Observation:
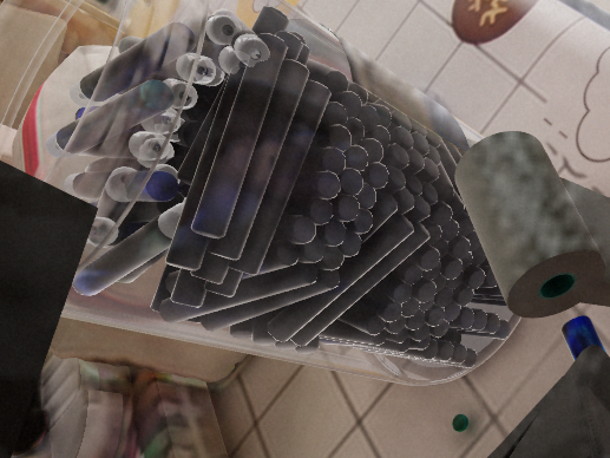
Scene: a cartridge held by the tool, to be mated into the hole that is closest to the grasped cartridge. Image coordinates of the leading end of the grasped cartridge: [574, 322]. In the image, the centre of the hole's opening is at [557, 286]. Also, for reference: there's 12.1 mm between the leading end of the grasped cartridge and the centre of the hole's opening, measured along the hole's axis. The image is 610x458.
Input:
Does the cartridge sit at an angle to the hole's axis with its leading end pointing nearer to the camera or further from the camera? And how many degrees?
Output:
nearer, 9°

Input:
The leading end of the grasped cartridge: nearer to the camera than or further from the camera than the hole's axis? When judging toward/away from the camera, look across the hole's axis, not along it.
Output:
nearer
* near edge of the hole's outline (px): [553, 277]
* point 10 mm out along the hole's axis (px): [573, 318]
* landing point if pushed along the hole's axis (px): [555, 282]
